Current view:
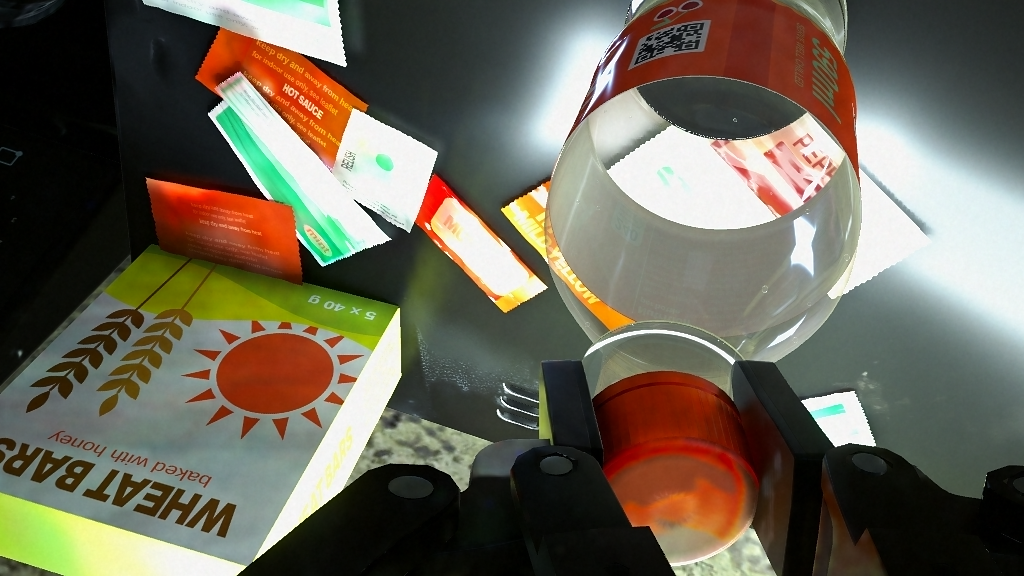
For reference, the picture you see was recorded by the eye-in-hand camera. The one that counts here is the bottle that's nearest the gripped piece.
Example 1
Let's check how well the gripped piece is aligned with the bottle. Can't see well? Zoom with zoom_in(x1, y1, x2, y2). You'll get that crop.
zoom_in(480, 266, 790, 576)
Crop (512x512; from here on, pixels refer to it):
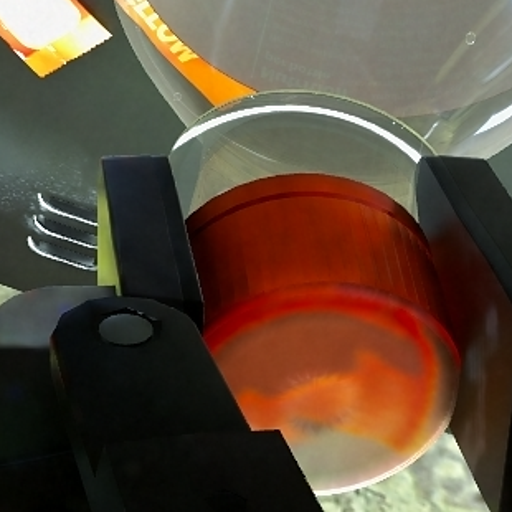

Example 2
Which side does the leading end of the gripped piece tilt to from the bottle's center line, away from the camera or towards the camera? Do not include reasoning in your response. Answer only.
away

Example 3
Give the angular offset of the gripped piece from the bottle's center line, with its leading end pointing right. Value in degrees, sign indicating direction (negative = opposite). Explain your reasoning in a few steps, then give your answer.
Leading end at (293, 284)
10 mm back along its center line: (306, 350)
If it were straight, that would be at (280, 356)
The difference has a component of 24.3 px right
At about 10.12 px/mm, that's 24.3 / 10.12 = 2.4 mm
Its back end leans asin(2.4 / 10) = 14° that way, so its leading end points left
So: -14

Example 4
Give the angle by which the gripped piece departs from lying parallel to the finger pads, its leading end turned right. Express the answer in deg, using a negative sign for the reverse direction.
1

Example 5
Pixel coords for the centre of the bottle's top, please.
(306, 214)

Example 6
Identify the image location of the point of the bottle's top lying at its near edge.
(326, 101)

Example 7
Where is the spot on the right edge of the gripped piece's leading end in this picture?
(431, 290)

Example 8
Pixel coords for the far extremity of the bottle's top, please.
(288, 314)

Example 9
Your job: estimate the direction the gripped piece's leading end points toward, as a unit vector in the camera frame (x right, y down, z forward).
[0.01, -0.53, 0.85]

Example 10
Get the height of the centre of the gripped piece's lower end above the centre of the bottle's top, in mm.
10.4

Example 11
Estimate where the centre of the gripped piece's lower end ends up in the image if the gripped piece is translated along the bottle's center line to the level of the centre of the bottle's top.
(305, 216)

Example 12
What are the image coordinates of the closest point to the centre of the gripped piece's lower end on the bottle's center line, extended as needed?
(294, 282)
